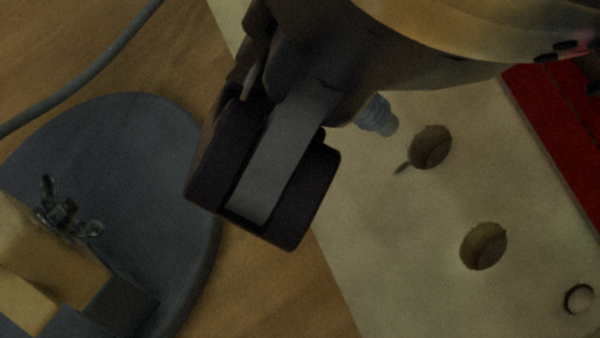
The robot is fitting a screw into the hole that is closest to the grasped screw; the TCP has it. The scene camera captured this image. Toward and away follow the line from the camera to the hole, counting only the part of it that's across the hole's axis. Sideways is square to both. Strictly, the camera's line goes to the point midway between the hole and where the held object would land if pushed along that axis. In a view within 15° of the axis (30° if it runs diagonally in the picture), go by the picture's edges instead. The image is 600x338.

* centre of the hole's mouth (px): (429, 146)
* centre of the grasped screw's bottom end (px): (389, 127)
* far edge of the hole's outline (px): (416, 134)
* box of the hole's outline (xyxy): [408, 124, 451, 169]
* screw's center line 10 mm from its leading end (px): (369, 110)
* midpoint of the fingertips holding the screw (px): (283, 51)
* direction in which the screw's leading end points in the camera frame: [0.61, 0.44, 0.66]
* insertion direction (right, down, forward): [0.55, 0.45, 0.70]
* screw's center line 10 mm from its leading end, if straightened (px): (371, 110)
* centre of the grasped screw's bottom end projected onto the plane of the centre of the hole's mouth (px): (412, 147)
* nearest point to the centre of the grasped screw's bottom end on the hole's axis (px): (406, 126)
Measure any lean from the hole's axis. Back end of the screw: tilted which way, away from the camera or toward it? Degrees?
Away from the camera, 3°
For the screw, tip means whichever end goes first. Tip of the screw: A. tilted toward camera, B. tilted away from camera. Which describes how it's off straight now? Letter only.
A
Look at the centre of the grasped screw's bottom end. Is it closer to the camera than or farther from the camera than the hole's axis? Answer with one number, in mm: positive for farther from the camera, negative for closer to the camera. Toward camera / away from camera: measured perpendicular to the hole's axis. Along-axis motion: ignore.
+4.8
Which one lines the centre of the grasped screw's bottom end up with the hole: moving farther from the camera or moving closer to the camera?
closer
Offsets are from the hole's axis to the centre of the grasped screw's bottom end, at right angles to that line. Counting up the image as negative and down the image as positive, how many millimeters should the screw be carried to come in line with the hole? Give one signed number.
-3.4 mm
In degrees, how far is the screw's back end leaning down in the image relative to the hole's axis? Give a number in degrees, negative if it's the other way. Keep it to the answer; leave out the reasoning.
+2
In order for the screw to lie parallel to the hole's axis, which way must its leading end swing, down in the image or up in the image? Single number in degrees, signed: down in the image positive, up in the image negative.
+2
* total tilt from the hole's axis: 4°
